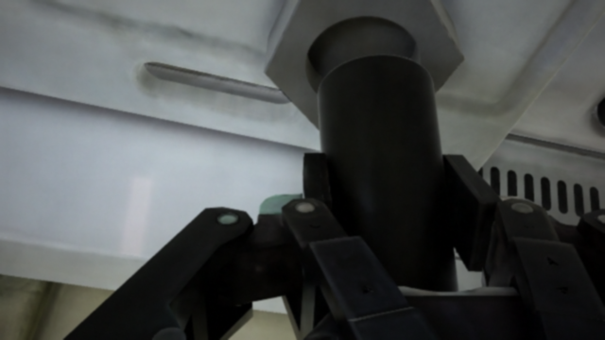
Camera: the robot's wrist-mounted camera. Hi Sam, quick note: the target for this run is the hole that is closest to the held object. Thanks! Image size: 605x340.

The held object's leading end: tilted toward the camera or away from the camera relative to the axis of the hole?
Toward
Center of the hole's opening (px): (362, 67)
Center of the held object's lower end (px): (374, 89)
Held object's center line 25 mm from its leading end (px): (379, 149)
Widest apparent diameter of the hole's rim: 115 px
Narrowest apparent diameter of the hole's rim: 93 px
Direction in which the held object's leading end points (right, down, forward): [-0.01, -0.89, 0.46]
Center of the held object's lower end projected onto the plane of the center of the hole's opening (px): (371, 64)
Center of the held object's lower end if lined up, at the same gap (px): (364, 92)
